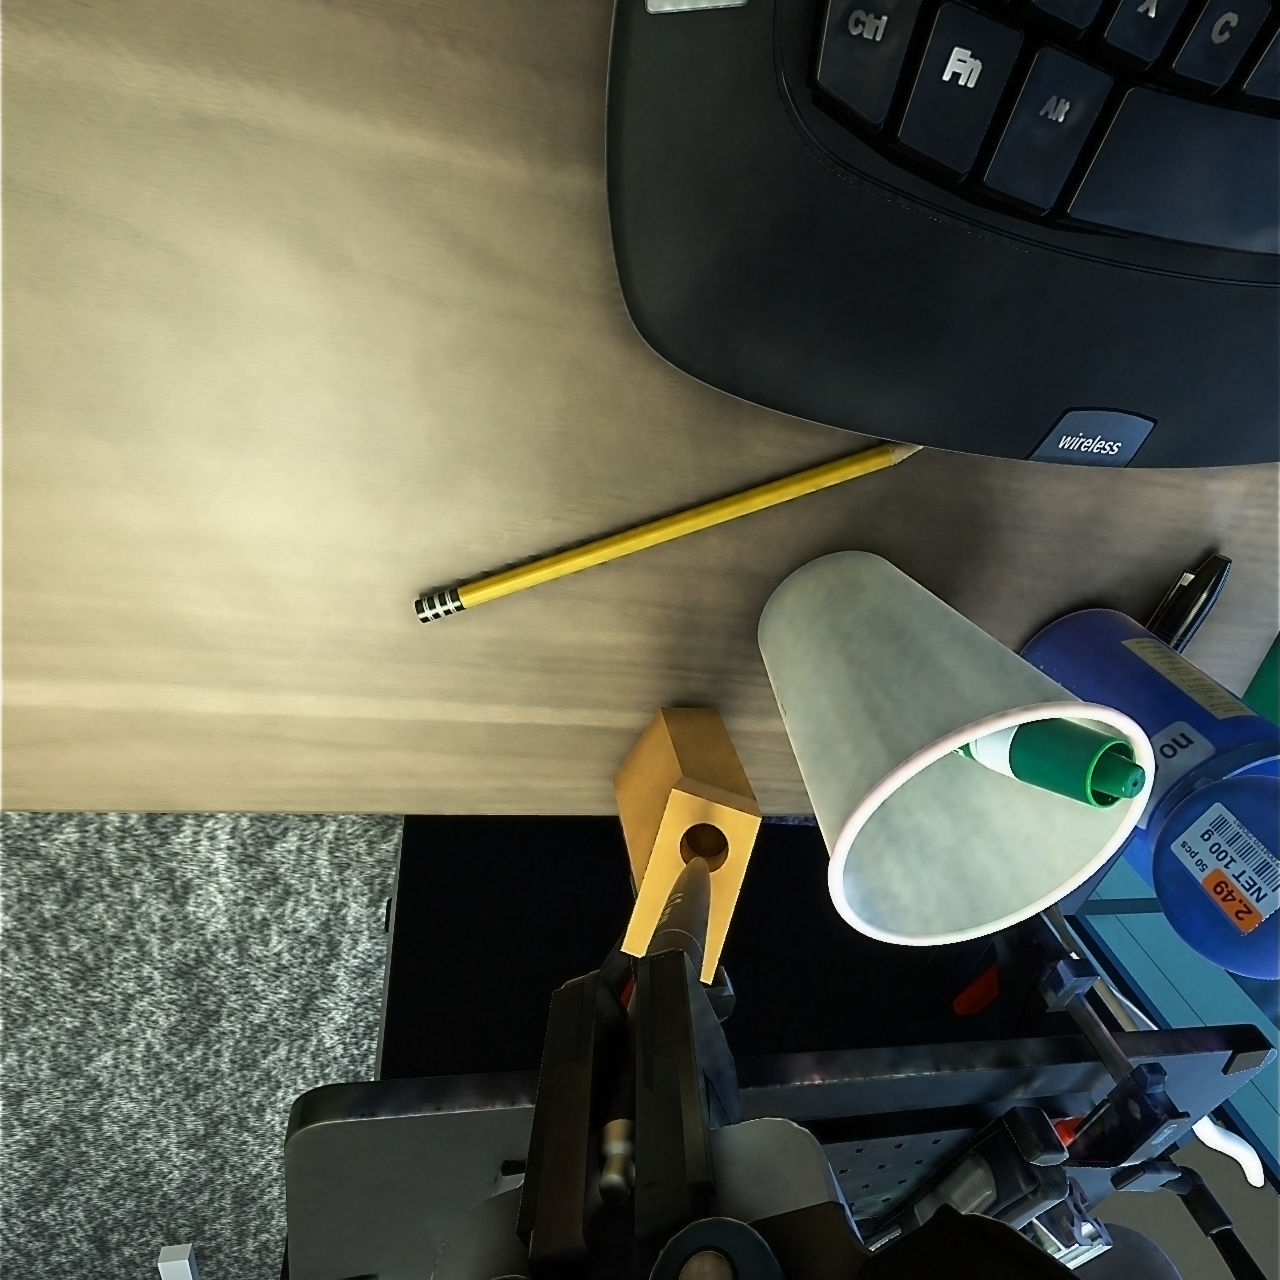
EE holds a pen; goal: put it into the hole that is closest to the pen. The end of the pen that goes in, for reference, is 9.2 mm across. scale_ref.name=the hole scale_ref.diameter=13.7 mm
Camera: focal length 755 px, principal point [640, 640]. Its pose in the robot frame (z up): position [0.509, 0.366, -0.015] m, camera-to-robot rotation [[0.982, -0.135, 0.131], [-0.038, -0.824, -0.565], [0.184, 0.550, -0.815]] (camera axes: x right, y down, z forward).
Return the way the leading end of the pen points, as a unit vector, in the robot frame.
[0.26, -0.61, -0.75]
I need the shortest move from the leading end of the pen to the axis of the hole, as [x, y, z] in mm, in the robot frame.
[2.2, 3.6, -2.6]
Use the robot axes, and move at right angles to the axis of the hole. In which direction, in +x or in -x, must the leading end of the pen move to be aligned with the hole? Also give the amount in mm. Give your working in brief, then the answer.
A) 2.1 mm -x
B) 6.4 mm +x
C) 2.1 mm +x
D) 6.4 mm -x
Move right ≈ 1.5 mm, along [0.96, 0.04, 0.27]
Move down in the image ≈ -4.7 mm, along [-0.15, -0.76, 0.64]
x: 1.5 × 0.96 + -4.7 × -0.15 = 2.1 mm
So: C
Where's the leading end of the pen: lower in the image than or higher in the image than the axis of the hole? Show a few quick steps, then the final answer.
Leading end at [698, 866], hole at [704, 848]
Gap along the axis ≈ 1.3 mm
Pushed straight in, it lands at [698, 865]
Its miss has a component of 17.3 px down in the image
Scale that way ≈ 3.66 px/mm
Offset = 17.3 / 3.66 = 4.7 mm
So: lower
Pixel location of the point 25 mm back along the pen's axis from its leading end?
[692, 890]
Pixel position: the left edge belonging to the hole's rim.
[679, 847]
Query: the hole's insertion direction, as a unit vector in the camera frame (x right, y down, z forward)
[0.12, 0.11, 0.99]
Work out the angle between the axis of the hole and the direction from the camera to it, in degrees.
9
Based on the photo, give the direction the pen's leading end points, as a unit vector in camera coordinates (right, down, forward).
[0.14, 0.05, 0.99]
